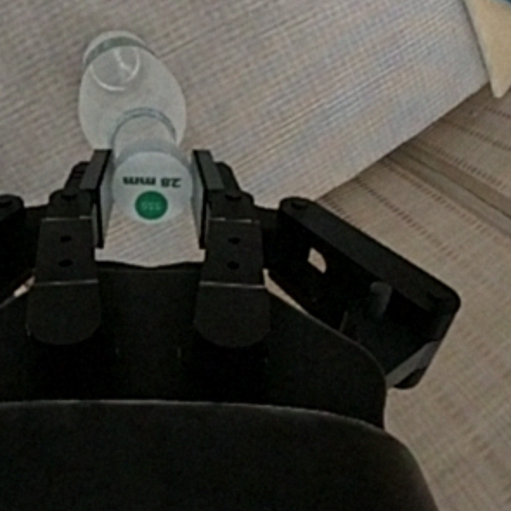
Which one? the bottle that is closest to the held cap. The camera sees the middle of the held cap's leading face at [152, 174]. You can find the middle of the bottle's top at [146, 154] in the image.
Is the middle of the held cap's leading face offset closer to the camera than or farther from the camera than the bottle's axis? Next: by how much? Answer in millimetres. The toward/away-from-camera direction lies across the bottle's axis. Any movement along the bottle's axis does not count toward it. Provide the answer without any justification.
2.2 mm farther
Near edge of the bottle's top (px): [136, 126]
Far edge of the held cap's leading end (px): [163, 207]

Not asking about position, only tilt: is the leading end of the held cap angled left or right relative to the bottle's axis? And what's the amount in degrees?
7.8° right

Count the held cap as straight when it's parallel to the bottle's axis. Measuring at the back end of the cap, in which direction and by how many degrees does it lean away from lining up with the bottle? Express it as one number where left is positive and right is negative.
+7.8°
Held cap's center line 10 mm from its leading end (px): [151, 184]

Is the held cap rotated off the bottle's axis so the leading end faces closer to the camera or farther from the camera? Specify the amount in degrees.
3.4° farther
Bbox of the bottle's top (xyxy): [116, 125, 176, 182]
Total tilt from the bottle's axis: 8.5°
